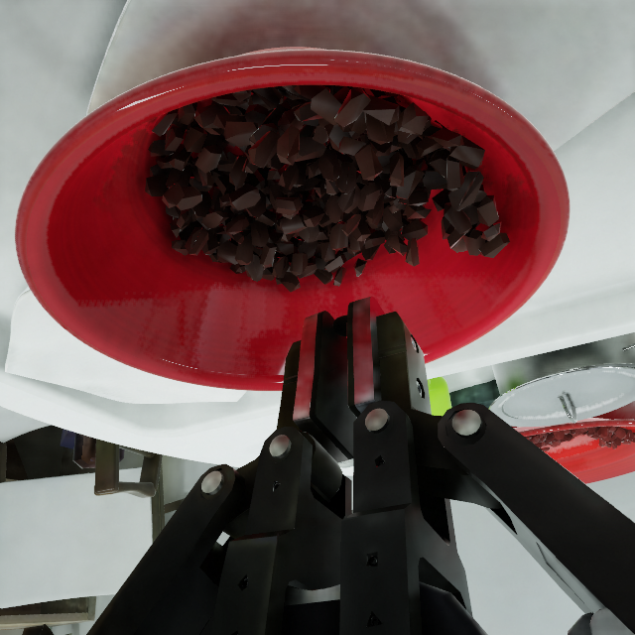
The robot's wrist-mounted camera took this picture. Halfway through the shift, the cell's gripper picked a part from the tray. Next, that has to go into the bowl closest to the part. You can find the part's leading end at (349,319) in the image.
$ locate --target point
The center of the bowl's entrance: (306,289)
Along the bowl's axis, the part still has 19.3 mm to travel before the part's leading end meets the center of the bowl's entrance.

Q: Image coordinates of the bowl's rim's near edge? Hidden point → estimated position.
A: (276,84)

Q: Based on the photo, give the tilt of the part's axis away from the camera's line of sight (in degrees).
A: 60°

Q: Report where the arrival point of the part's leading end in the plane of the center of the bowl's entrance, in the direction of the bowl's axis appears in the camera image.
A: (343,264)

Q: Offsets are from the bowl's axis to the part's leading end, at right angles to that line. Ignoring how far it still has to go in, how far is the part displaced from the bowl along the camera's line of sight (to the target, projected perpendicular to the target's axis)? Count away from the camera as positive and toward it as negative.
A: -11.7 mm

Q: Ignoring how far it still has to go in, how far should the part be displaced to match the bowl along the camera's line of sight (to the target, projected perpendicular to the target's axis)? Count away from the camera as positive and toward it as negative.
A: +11.7 mm
